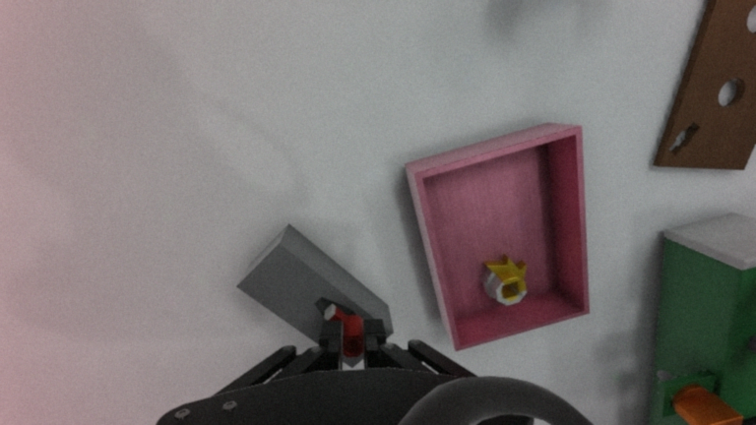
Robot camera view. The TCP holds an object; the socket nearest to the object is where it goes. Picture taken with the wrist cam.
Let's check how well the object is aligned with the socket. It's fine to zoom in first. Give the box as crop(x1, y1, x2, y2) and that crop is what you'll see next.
crop(290, 260, 390, 360)
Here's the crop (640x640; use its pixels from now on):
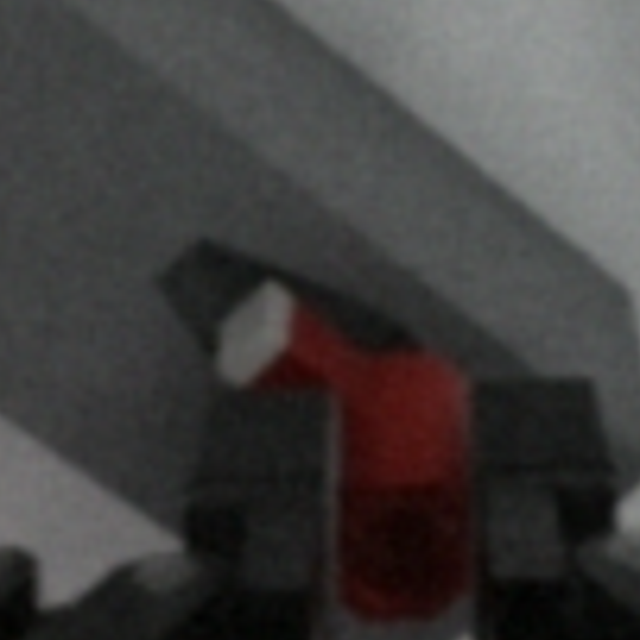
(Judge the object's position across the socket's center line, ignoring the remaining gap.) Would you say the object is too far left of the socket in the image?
No
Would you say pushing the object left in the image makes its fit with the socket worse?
No
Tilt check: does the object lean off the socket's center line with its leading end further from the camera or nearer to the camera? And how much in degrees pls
2 deg further
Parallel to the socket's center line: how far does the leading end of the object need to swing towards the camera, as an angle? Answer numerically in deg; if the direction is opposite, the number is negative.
2
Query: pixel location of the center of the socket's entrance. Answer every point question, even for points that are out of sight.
(289, 343)
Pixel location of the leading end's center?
(353, 385)
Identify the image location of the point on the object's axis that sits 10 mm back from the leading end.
(351, 473)
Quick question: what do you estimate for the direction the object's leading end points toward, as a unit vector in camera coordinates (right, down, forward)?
[-0.08, -0.29, 0.95]
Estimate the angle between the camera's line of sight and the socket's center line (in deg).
37
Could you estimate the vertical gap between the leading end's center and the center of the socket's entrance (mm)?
4.4
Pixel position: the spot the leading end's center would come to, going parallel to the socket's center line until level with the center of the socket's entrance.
(353, 347)
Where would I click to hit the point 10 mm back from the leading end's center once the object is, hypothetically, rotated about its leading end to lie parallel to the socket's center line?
(352, 477)
